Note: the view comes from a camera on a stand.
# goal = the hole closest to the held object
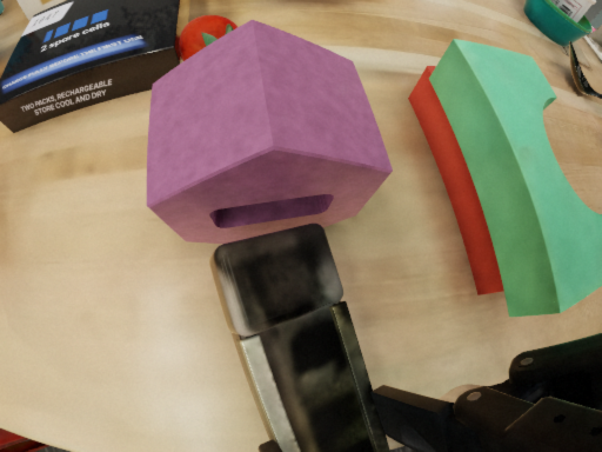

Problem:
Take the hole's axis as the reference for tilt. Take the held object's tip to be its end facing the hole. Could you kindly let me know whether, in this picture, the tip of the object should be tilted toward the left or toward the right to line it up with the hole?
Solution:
The tip should be tilted toward the right.
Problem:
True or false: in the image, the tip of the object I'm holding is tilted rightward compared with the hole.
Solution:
False
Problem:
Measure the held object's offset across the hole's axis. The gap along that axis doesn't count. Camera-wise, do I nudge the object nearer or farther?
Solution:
farther
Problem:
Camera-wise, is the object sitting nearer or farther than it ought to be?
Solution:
nearer
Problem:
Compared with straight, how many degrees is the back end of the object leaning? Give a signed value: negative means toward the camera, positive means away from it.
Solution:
+5°
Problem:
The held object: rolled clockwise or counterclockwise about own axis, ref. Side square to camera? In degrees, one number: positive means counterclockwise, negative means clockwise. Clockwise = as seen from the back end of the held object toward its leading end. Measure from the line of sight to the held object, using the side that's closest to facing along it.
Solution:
-22
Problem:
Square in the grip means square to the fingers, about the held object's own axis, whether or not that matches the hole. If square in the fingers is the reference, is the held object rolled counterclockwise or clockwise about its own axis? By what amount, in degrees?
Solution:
Clockwise, 7°
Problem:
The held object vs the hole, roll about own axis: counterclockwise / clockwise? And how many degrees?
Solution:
Clockwise, 20°
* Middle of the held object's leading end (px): (265, 236)
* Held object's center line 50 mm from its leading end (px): (308, 374)
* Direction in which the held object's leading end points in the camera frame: [-0.30, -0.94, 0.16]
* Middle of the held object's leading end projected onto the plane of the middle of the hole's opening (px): (261, 210)
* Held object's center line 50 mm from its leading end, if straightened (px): (291, 382)
